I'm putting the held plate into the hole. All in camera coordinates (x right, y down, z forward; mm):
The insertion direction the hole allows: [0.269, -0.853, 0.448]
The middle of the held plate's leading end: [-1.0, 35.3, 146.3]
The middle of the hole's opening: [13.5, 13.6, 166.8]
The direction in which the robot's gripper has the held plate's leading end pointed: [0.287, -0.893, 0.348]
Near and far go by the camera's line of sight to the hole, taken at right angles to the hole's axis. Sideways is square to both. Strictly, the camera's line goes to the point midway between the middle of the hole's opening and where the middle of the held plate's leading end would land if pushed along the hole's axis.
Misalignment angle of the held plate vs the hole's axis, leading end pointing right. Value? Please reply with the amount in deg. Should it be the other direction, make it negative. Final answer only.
1
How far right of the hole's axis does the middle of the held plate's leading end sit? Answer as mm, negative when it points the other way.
-6.6
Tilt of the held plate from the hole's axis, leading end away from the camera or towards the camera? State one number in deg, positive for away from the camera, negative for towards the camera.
-6
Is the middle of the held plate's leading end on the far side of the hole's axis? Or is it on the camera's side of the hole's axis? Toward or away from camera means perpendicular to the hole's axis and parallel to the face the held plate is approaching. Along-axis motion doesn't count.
camera's side
